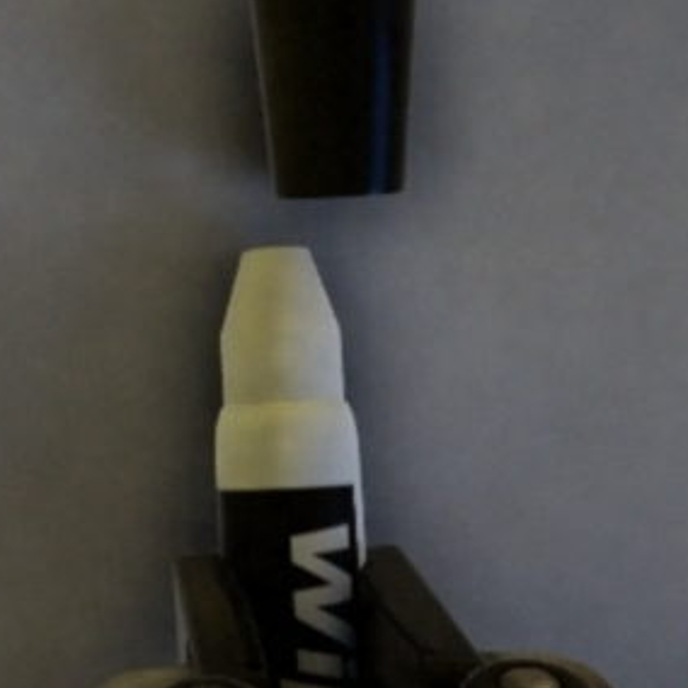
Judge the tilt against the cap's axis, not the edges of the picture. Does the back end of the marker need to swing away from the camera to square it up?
Yes

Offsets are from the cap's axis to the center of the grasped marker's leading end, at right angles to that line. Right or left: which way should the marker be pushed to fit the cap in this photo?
It should be pushed to the right.

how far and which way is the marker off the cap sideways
7.8 mm left

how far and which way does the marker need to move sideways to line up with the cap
7.8 mm right
